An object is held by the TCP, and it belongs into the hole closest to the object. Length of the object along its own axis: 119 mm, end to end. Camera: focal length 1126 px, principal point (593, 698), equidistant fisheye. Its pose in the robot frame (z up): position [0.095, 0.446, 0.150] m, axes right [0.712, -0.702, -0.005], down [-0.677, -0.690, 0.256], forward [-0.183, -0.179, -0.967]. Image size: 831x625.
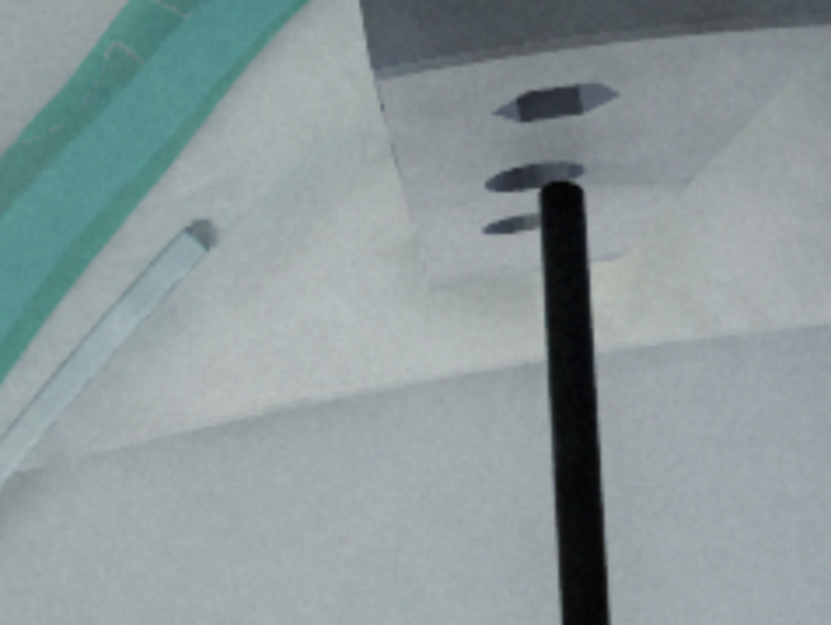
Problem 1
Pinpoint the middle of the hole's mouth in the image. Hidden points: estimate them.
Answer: (535, 176)
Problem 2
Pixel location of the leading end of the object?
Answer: (561, 194)
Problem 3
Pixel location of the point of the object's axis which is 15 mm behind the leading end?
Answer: (572, 376)
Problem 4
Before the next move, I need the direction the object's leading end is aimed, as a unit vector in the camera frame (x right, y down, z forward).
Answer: [-0.06, -1.00, -0.02]
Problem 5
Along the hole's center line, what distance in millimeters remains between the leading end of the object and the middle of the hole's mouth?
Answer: 2 mm
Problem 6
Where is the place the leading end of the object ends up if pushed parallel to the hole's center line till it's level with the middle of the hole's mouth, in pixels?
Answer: (558, 173)
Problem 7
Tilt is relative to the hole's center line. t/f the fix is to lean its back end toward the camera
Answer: false
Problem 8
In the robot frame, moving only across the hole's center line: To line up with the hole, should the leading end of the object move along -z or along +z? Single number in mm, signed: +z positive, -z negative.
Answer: 0
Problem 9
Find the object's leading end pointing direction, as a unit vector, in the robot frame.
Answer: [0.64, 0.73, -0.23]
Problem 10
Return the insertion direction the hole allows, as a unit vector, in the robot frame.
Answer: [0.57, 0.82, 0.00]
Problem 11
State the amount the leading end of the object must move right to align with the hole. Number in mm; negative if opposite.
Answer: -2
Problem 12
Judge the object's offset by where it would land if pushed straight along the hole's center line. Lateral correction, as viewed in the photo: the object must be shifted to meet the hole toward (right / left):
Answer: Left
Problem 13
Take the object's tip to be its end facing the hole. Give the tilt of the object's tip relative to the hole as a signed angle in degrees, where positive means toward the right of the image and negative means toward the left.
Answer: +7°
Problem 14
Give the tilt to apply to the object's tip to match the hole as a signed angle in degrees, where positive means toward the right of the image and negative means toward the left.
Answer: -7°
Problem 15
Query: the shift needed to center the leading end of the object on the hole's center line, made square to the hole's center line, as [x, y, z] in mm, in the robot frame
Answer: [-1.4, 1.0, 0.4]
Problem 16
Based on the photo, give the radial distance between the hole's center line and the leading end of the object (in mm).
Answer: 2
